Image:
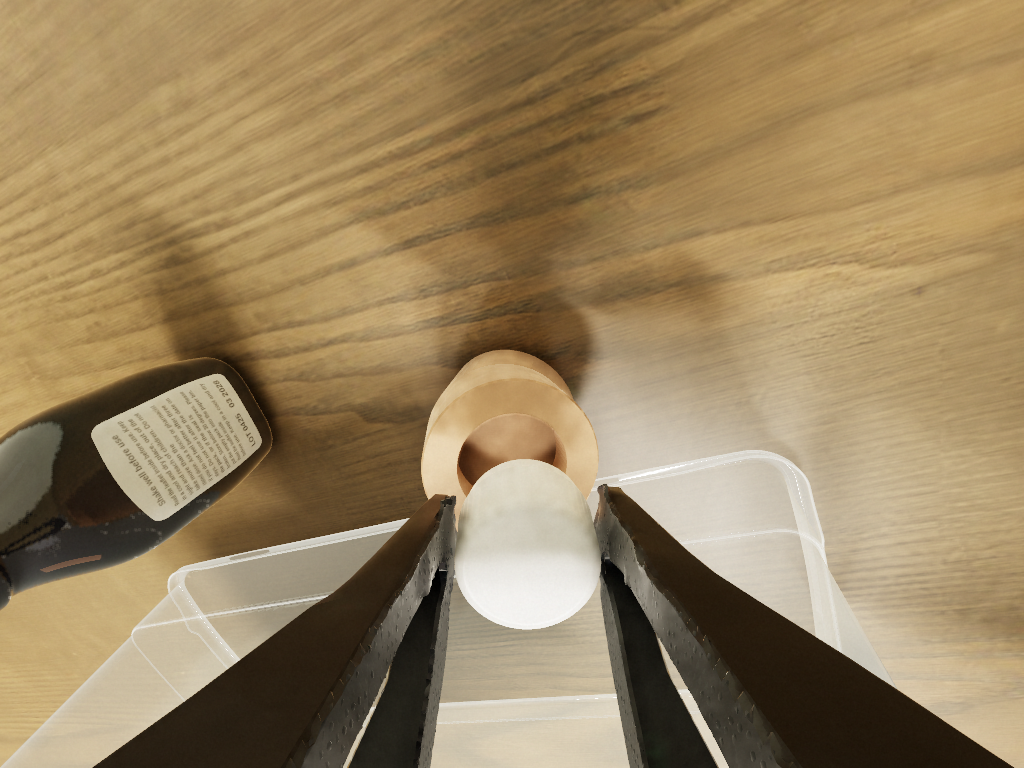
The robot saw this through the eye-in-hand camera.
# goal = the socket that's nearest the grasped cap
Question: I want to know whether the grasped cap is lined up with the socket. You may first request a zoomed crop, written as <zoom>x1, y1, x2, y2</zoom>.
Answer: <zoom>370, 350, 620, 600</zoom>
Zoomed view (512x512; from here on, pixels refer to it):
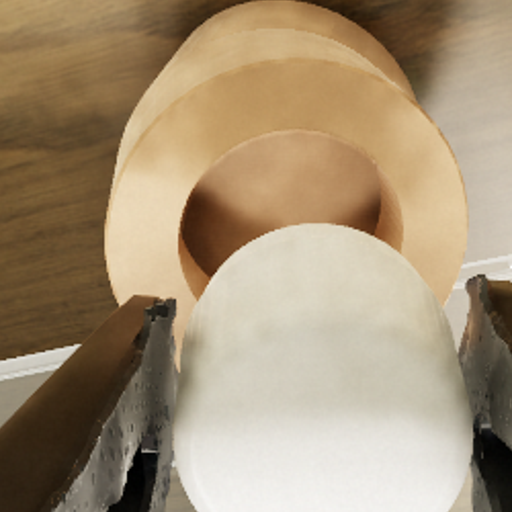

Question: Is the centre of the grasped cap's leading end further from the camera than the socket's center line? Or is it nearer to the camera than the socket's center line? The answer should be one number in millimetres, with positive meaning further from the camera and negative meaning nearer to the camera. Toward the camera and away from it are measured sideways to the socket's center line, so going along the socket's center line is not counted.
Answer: 4.6

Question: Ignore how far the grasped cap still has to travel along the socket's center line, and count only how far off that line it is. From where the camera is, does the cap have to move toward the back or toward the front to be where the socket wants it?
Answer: front

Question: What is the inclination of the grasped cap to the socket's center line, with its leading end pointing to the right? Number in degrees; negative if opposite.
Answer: 7

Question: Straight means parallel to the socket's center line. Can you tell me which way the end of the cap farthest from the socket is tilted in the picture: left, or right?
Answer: Left
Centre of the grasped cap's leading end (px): [316, 335]
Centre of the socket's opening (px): [292, 239]
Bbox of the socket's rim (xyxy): [178, 130, 403, 342]
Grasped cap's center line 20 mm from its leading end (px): [323, 442]
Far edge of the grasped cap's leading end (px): [350, 437]
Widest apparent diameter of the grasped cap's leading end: 242 px
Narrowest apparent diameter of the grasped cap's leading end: 218 px
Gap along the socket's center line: 17.6 mm
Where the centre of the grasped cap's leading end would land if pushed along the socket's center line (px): [295, 270]
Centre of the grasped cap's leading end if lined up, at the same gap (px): [313, 299]
